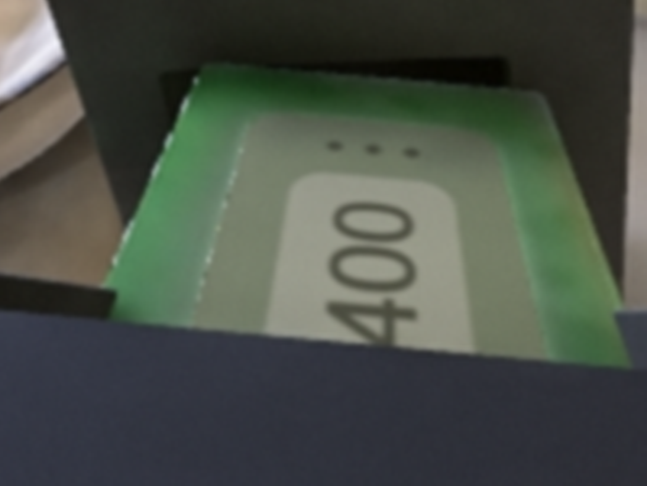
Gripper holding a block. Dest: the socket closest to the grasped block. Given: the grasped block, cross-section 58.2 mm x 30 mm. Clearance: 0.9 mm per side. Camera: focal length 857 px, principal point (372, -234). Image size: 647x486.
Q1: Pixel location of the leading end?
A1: (366, 156)
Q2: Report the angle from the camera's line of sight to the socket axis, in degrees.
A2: 49.1
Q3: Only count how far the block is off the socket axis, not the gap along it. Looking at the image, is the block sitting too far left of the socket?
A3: No
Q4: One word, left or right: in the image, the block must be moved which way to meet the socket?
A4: left
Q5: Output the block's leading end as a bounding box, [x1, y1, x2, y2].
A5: [192, 58, 544, 251]
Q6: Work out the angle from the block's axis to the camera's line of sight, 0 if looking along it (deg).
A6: 31.2
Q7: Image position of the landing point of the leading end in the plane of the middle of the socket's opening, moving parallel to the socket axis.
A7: (367, 132)
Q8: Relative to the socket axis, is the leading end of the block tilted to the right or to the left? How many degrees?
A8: 0.5 degrees left
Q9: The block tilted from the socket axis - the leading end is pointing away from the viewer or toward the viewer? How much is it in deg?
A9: 19.2 degrees away
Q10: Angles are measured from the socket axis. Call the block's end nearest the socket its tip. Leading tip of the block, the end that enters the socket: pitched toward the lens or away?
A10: Away
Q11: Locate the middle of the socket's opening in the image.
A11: (340, 130)
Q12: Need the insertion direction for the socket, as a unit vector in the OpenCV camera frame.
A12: [0.04, -0.44, 0.90]
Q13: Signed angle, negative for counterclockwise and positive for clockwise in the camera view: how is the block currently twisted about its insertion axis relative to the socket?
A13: 10.2°
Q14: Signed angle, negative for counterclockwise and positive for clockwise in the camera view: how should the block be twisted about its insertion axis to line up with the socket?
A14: -10.2°
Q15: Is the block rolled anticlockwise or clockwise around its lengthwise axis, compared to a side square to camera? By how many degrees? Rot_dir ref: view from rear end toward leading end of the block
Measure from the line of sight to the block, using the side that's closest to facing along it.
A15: 3.2 degrees clockwise
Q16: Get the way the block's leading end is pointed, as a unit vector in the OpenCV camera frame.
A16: [0.01, -0.12, 0.99]
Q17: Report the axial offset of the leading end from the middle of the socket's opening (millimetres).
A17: 5
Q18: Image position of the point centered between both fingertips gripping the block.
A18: (359, 369)
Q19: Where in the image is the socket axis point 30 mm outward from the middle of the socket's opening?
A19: (325, 300)
